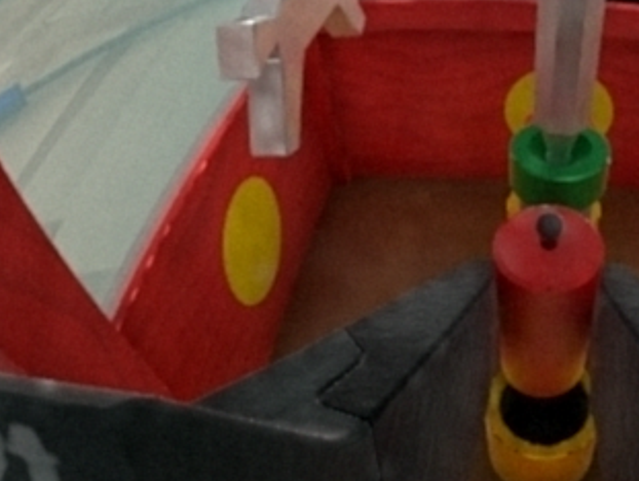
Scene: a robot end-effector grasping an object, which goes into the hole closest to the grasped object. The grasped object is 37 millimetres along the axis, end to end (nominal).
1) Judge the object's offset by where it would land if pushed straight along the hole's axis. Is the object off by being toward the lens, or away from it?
Away from the lens, 6.6 mm.

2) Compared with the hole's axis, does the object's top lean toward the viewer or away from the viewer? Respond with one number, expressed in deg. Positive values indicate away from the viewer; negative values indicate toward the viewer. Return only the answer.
-4.5

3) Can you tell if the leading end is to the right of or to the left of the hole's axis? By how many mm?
0.8 mm left

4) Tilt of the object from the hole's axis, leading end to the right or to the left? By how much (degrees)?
0.5° right
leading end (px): [542, 361]
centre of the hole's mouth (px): [544, 404]
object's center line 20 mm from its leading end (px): [546, 296]
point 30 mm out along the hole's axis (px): [552, 294]
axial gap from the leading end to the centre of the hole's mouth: 3.2 mm
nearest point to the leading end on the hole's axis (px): [544, 395]
